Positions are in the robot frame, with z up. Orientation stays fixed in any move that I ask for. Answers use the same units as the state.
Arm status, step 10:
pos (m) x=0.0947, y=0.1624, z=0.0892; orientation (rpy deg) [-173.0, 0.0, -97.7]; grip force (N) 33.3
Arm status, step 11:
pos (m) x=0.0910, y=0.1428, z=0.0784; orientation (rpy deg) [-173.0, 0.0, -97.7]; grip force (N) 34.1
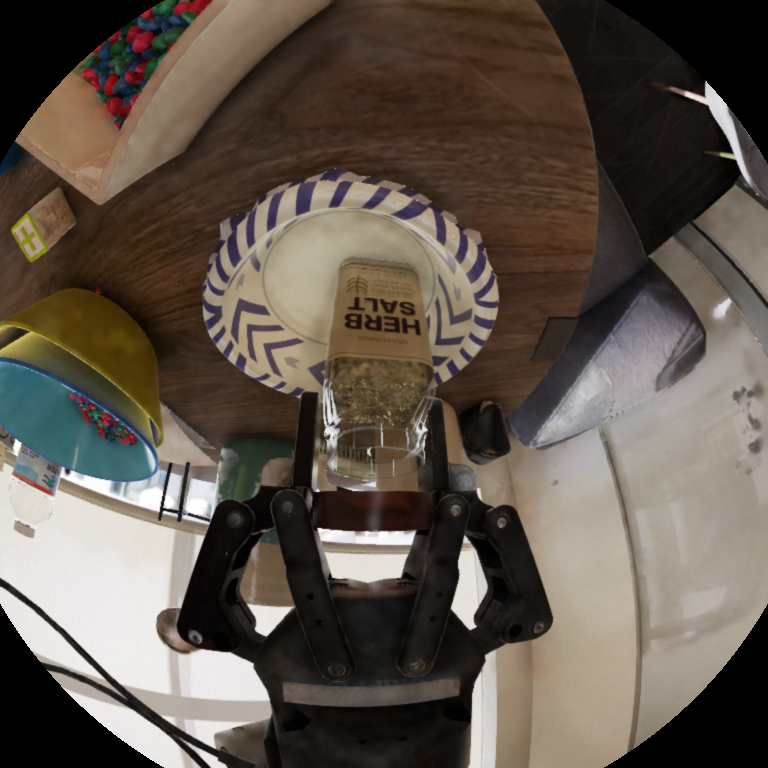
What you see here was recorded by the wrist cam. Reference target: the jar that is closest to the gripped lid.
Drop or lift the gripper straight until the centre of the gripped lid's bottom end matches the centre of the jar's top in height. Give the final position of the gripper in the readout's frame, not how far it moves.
x=0.0910, y=0.1428, z=0.0666

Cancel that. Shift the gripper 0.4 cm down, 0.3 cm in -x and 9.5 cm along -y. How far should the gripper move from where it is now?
x=-0.0030, y=-0.0950, z=-0.0040

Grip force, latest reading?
34.1 N
